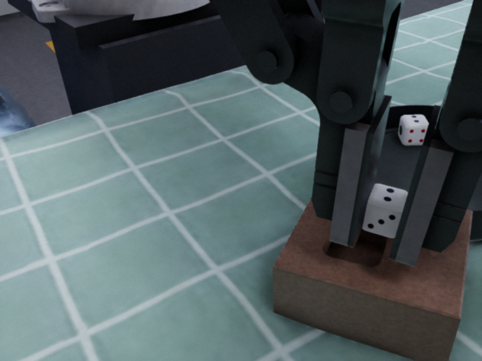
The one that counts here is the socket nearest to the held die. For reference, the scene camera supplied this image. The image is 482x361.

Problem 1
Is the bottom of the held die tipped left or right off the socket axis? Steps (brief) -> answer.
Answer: Bottom at [381, 225]
10 mm back along its center line: [387, 198]
If it were straight, that would be at [384, 198]
The difference has a component of 3.1 px right
At about 3.66 px/mm, that's 3.1 / 3.66 = 0.8 mm
Its rear end leans asin(0.8 / 10) = 5° that way, so its bottom points left
Final answer: left
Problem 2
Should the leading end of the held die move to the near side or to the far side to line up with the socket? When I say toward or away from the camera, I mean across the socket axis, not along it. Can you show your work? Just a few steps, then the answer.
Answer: Bottom at [381, 225], socket at [355, 242]
Gap along the axis ≈ 5.8 mm
Pushed straight in, it lands at [378, 240]
Its miss has a component of 5.7 px to the far side
Scale that way ≈ 2.16 px/mm
Offset = 5.7 / 2.16 = 2.6 mm
Final answer: near side
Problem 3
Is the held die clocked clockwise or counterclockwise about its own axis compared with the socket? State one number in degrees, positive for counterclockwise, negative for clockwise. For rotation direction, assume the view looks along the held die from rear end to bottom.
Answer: 1
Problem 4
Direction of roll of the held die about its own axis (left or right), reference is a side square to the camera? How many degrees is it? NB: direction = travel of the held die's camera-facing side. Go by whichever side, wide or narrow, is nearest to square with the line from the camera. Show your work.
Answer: Across its bottom, its midline runs from [362, 220] to [400, 231]
Square to the camera, that would run from [362, 220] to [400, 230]
So it's rolled about 2° left
Final answer: left, 2°
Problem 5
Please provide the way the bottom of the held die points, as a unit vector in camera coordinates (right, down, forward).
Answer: [-0.03, 0.82, 0.57]
